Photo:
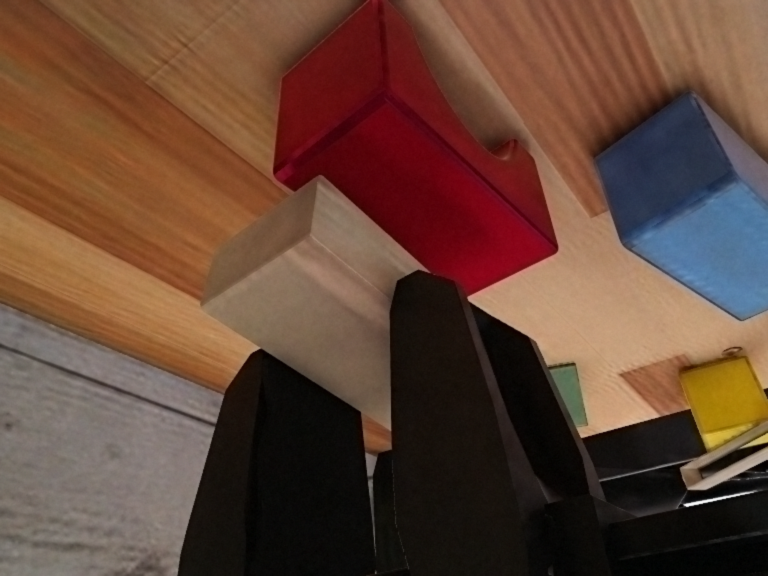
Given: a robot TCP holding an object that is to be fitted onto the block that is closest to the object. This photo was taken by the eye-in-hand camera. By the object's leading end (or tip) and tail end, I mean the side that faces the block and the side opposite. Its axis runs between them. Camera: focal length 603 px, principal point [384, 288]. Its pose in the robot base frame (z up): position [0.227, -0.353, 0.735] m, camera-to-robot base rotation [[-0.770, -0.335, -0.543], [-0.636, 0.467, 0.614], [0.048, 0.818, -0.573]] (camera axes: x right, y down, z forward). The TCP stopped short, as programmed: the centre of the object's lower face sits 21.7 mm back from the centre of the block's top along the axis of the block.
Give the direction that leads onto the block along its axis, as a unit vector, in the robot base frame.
[0.00, 0.00, -1.00]
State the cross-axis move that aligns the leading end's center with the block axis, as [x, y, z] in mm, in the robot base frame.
[-7.7, -6.0, 0.0]
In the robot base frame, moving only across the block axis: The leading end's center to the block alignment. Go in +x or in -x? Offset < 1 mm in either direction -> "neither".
-x
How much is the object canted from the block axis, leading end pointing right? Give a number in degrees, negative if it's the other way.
6
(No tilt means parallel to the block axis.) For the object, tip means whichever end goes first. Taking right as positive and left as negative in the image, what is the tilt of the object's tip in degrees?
6°
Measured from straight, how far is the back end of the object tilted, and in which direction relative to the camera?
8°, toward the camera
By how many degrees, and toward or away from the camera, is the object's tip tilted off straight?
8 degrees, away from the camera.
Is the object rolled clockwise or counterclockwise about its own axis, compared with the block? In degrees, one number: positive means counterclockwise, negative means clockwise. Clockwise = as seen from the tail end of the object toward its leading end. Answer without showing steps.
0
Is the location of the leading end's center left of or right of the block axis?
left
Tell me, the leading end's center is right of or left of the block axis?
left
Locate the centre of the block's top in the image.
[429, 220]
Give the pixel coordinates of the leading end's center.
[387, 310]
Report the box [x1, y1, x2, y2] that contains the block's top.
[268, 88, 563, 305]
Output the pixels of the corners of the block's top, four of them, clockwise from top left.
[268, 179], [386, 88], [563, 254], [457, 305]
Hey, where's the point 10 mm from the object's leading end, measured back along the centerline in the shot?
[383, 354]
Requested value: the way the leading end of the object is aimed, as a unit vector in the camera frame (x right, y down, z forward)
[0.07, -0.74, 0.67]
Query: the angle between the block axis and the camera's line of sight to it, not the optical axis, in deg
49°
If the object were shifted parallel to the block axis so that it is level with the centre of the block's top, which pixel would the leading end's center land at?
[382, 221]
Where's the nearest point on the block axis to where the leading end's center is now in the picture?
[440, 309]
